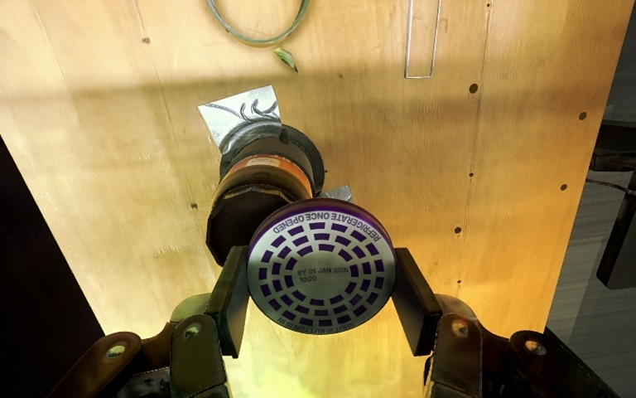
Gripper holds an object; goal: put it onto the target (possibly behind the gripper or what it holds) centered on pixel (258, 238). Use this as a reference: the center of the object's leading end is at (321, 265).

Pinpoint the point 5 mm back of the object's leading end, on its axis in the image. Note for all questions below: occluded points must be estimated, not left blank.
(321, 272)
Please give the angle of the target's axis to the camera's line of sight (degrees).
30
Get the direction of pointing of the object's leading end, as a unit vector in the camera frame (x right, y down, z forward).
[-0.02, -0.37, 0.93]
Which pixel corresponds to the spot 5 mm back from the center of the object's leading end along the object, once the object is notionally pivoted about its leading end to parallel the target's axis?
(322, 272)
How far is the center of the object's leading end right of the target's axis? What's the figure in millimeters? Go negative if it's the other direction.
+32.2
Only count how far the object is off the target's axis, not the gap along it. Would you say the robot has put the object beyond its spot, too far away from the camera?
No
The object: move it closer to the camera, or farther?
Farther
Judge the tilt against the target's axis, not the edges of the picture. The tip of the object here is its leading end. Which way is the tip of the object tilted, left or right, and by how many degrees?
Right, 4 degrees
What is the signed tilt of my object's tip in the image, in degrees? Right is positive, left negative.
4°
